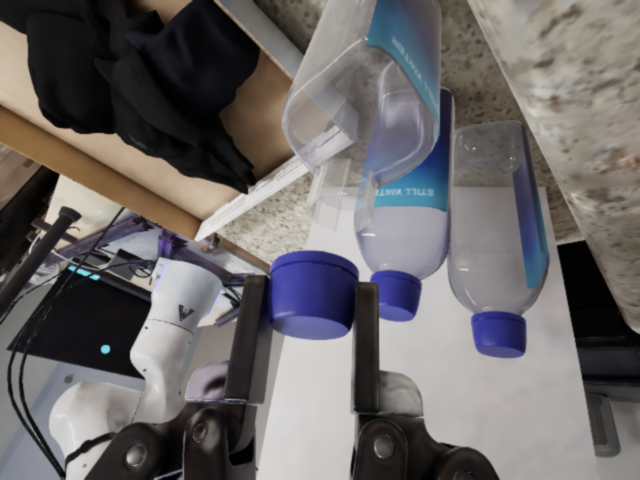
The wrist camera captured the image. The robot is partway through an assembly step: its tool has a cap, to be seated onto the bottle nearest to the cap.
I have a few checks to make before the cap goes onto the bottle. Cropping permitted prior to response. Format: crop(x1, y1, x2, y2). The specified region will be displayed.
crop(230, 150, 470, 390)
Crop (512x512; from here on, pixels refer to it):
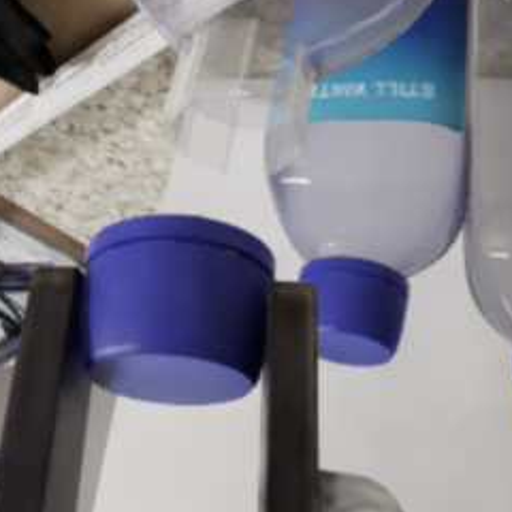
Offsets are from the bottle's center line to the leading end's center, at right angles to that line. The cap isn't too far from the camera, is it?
Yes, it is.
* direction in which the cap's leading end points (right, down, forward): [0.07, -0.84, 0.53]
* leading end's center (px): (181, 256)
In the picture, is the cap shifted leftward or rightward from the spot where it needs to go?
It's shifted leftward.
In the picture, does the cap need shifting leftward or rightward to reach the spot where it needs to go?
It needs shifting rightward.
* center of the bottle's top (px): (231, 137)
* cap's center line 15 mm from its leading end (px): (173, 341)
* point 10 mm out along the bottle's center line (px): (221, 183)
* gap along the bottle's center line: 23.6 mm
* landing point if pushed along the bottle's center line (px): (208, 145)
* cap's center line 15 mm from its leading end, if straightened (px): (161, 340)
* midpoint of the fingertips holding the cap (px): (178, 296)
